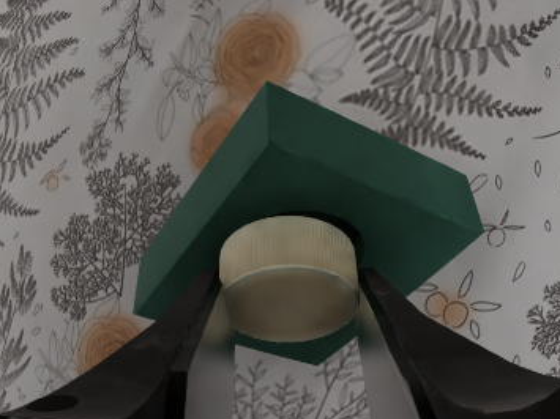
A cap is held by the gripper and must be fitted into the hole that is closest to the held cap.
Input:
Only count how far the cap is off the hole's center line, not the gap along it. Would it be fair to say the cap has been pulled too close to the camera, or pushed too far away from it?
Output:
pulled

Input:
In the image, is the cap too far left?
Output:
Yes
